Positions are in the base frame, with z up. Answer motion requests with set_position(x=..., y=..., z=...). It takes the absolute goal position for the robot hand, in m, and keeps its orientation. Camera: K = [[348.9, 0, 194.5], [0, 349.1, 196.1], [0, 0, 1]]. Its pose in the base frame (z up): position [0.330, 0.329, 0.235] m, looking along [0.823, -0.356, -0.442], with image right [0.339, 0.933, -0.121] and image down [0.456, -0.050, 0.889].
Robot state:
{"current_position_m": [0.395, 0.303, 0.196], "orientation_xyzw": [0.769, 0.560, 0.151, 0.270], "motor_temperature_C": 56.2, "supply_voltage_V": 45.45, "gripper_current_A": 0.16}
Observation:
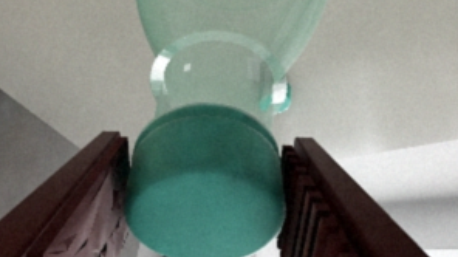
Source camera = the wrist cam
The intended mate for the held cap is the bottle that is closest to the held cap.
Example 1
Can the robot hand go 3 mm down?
set_position(x=0.395, y=0.303, z=0.193)
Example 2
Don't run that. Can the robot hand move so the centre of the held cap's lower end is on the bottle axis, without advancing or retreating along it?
set_position(x=0.393, y=0.304, z=0.196)
